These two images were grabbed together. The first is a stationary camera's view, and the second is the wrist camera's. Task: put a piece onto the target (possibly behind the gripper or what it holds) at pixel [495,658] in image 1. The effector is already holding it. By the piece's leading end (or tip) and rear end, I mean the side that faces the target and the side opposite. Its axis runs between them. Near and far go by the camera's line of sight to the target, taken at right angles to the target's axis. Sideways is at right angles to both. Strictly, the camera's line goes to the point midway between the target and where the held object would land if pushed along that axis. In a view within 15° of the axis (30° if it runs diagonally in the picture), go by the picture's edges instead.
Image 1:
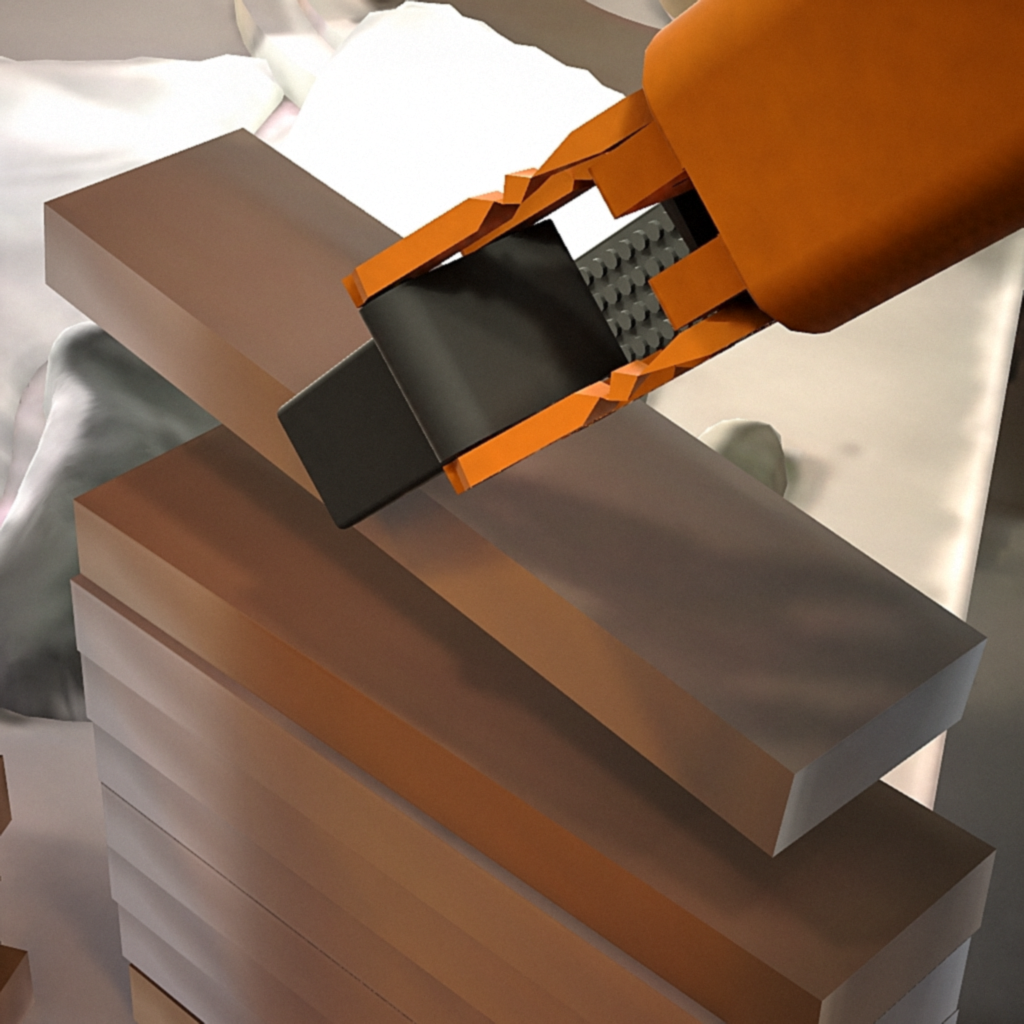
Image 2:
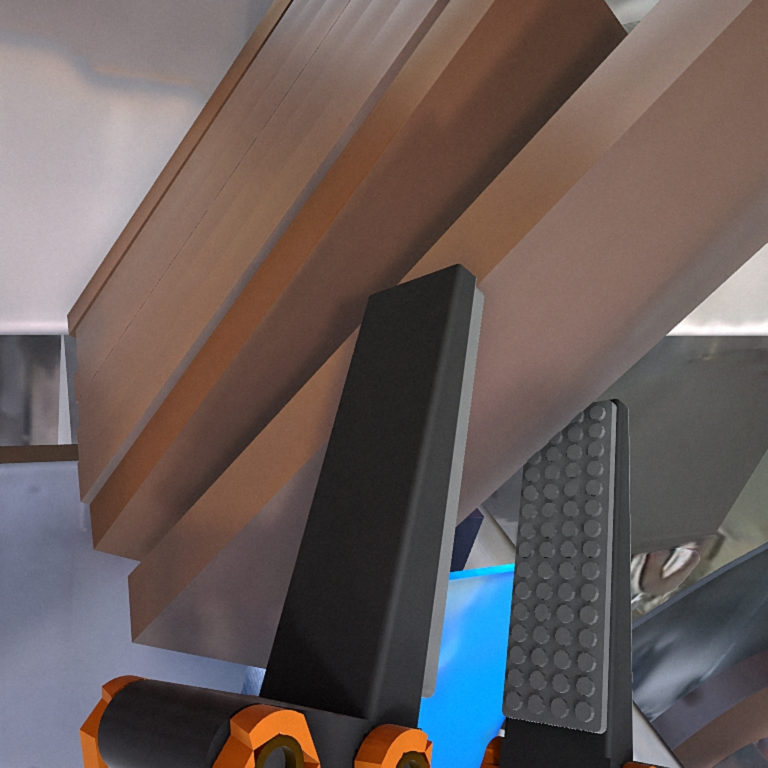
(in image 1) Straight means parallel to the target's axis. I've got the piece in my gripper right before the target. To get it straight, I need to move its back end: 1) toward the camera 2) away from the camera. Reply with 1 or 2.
2
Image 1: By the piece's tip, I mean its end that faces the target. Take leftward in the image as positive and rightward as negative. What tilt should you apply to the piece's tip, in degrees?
-5°
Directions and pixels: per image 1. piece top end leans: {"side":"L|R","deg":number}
{"side":"R","deg":5}
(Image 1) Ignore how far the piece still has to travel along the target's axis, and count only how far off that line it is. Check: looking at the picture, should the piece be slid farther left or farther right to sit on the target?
Farther right
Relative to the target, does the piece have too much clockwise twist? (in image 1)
Yes.
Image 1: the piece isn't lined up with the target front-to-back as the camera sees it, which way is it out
back, away from the camera
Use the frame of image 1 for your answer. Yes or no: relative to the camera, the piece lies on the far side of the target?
Yes
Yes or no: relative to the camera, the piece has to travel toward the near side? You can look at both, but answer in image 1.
Yes
